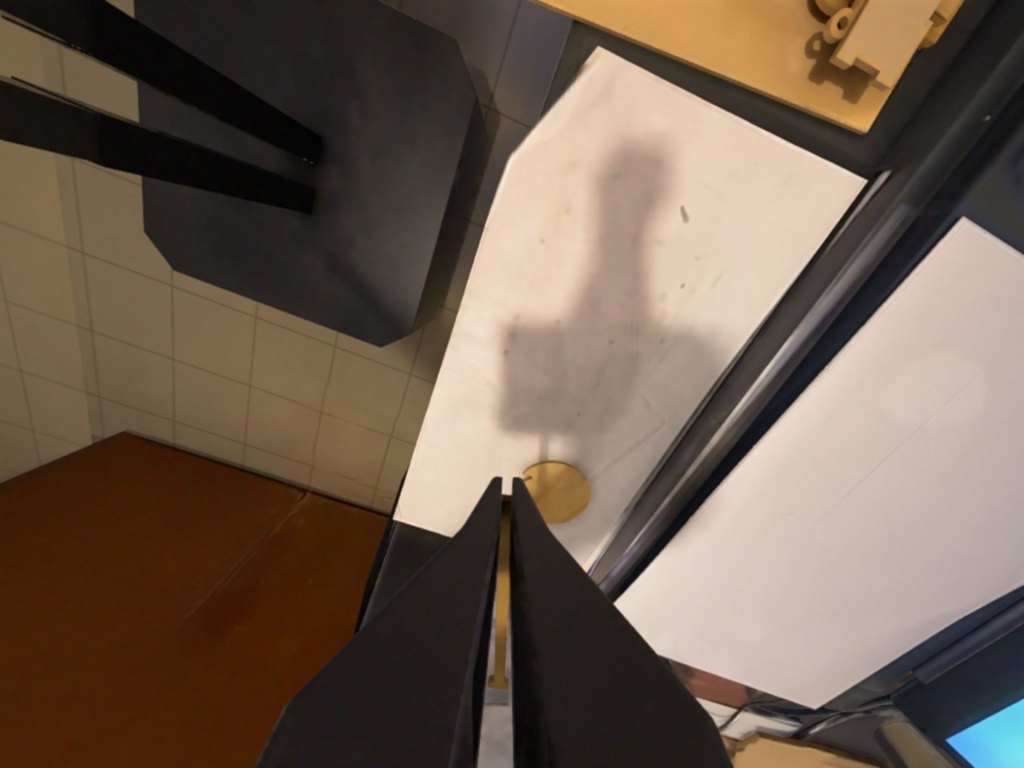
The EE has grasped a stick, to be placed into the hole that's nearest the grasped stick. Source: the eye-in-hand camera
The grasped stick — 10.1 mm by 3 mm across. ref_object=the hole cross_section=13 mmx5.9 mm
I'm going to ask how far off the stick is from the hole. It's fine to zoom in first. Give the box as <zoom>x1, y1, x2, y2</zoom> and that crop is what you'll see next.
<zoom>450, 630, 560, 740</zoom>
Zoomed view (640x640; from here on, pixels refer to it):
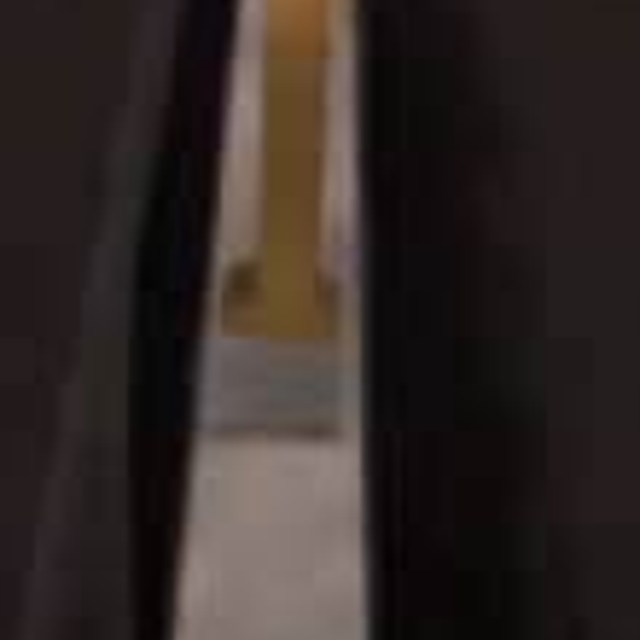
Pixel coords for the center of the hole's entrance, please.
(270, 394)
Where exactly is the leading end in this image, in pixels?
(281, 320)
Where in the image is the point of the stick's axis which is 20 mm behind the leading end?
(286, 173)
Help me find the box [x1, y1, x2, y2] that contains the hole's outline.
[195, 350, 343, 440]
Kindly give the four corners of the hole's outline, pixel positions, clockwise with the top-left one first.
(200, 350), (343, 353), (343, 440), (195, 436)
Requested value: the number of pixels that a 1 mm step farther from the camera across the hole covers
14.7
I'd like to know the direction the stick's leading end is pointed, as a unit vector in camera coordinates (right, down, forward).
[-0.04, 0.93, 0.36]
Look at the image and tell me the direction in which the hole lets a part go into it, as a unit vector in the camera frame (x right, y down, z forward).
[-0.05, 0.93, 0.37]
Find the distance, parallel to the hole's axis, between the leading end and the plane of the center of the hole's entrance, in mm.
21.3 mm
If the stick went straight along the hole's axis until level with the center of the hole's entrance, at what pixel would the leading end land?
(273, 461)
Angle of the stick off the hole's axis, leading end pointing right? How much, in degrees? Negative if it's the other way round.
1
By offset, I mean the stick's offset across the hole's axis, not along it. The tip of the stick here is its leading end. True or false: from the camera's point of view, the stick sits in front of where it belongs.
True
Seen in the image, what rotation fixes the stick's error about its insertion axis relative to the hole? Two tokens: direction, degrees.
anticlockwise 6
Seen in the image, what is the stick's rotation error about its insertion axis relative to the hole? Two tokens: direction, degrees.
clockwise 6
